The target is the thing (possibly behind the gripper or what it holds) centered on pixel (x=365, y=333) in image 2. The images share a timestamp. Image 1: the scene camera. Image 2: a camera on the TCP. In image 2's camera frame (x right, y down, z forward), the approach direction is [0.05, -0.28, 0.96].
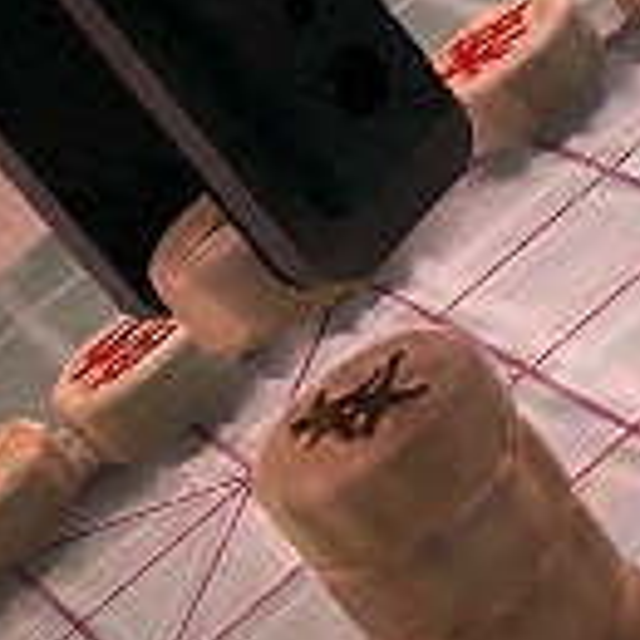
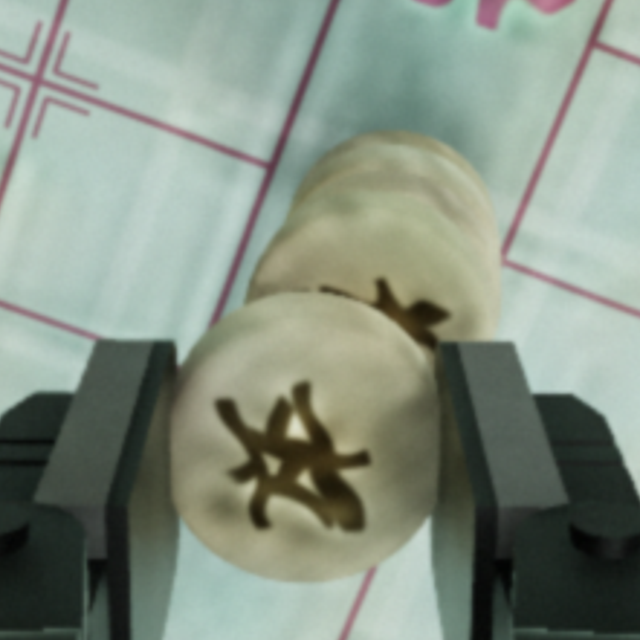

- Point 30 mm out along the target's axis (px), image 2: (341,452)
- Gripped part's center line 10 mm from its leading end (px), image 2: (305,460)
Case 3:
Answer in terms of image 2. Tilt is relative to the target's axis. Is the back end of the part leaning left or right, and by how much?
Right, 5°
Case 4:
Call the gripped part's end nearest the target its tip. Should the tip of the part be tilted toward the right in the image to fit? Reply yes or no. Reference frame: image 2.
yes
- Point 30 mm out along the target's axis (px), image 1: (167,165)
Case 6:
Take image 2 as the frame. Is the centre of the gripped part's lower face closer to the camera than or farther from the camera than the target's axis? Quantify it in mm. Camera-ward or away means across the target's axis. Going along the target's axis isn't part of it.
Farther, 4.2 mm
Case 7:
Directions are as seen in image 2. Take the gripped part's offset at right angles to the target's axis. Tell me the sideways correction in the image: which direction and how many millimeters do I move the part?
Right, 3.7 mm
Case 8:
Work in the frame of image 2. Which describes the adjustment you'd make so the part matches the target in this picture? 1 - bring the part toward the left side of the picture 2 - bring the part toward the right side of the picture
2
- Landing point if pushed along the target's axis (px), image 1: (402,382)
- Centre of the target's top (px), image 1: (353,407)
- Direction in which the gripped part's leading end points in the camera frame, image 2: [-0.04, -0.30, 0.95]
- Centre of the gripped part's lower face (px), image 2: (305,415)
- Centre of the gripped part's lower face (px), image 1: (317,271)
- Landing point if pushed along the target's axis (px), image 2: (319,363)
